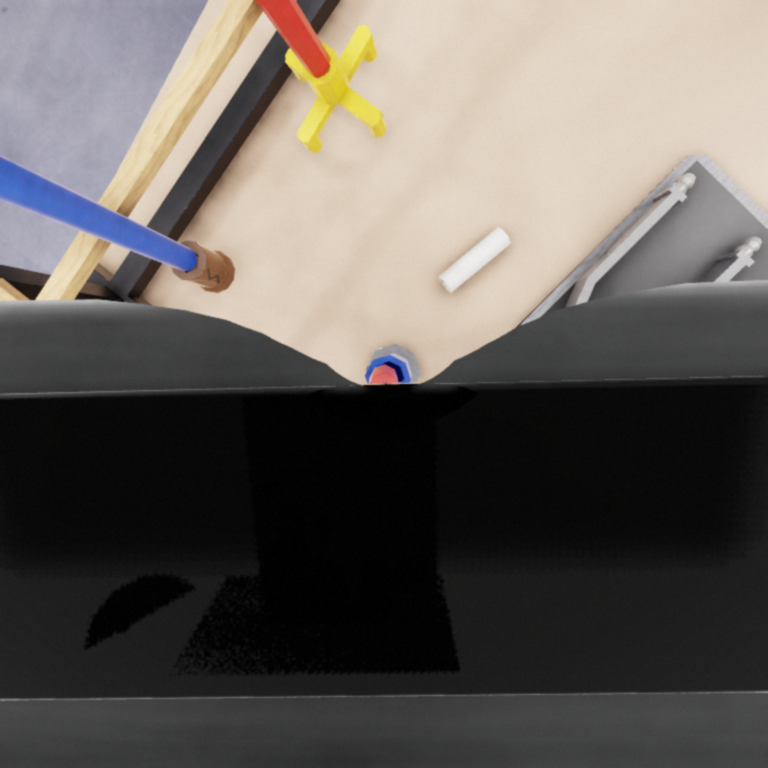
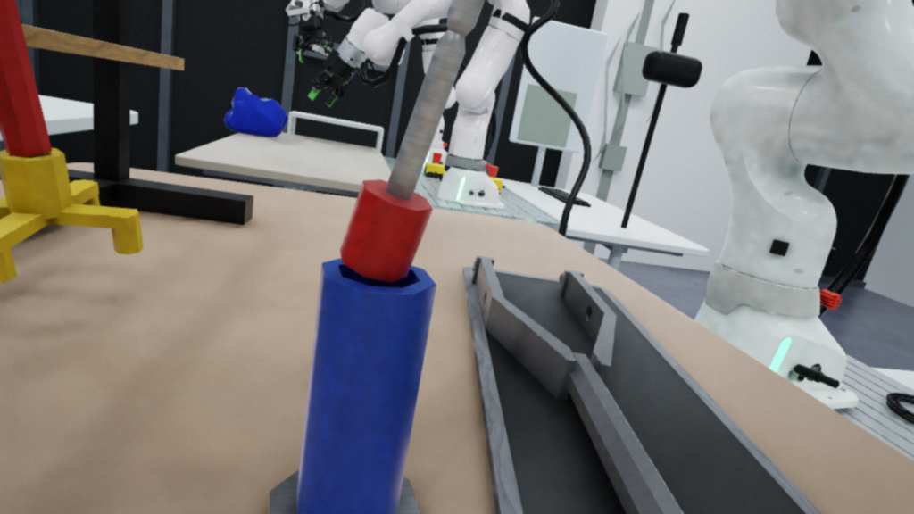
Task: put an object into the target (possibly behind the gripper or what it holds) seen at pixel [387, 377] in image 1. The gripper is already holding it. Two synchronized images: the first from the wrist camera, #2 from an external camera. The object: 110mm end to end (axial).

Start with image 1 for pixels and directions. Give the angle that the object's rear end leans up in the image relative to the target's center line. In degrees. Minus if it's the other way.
-12
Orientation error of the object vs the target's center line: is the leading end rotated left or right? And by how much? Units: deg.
Left, 4°
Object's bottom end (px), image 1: [383, 378]
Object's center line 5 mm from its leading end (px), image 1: [383, 380]
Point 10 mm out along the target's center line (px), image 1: [386, 378]
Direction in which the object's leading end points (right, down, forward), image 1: [0.00, -0.30, 0.95]
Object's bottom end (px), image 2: [373, 264]
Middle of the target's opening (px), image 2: [379, 273]
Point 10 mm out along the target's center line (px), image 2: [384, 238]
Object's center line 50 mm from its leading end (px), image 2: [437, 84]
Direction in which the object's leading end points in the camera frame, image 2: [-0.37, 0.87, 0.34]
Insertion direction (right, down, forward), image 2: [-0.17, 0.95, 0.26]
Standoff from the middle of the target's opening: 2.8 mm
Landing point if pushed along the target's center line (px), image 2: [371, 274]
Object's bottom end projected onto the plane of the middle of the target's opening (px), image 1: [384, 377]
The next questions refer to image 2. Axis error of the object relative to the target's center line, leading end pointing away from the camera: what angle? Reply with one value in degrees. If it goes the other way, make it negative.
7
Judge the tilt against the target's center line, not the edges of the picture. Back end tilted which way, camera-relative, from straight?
Toward the camera.
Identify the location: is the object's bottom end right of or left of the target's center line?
Left
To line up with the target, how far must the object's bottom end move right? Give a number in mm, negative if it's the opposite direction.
2.0
